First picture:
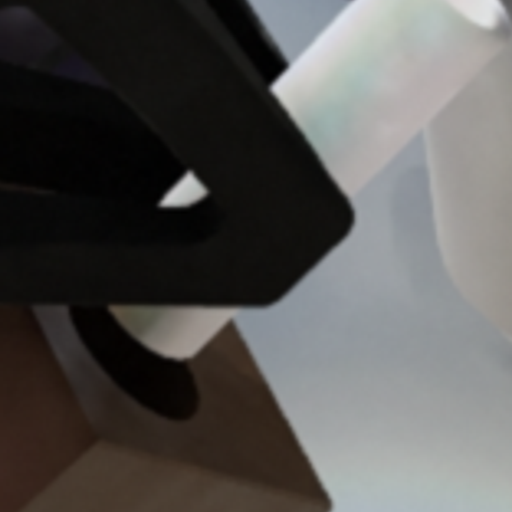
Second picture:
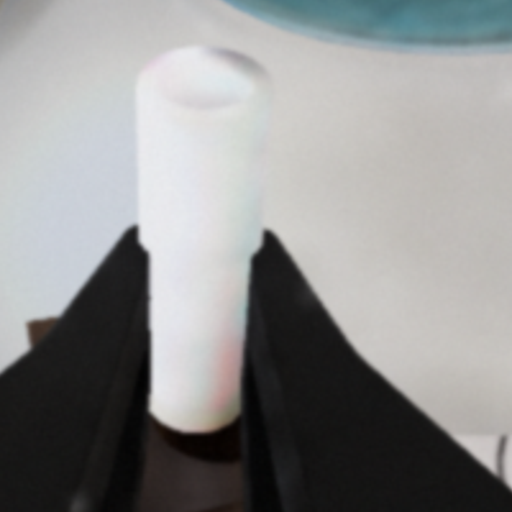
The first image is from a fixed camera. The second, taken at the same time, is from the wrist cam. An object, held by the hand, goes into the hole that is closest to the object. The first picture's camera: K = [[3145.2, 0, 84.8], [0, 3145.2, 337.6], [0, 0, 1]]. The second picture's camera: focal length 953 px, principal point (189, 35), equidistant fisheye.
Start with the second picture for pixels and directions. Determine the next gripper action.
Tilt the object's back end 5° away from the camera, pivoting on its leading end. Shift the object 3.7 mm right. Then push it straight in.
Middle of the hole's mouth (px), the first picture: (133, 348)
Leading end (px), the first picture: (146, 310)
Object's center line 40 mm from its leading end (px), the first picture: (394, 57)
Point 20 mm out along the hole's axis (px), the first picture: (265, 229)
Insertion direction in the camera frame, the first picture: [-0.68, 0.62, 0.40]
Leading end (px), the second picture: (195, 393)
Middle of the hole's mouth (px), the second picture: (223, 409)
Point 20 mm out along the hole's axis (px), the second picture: (224, 299)
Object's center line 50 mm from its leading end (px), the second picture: (205, 80)
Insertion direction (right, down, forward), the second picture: [0.01, 0.91, 0.42]
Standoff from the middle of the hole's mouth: 2.8 mm
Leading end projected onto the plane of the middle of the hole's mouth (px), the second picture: (196, 407)
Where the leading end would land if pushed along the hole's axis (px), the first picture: (128, 327)
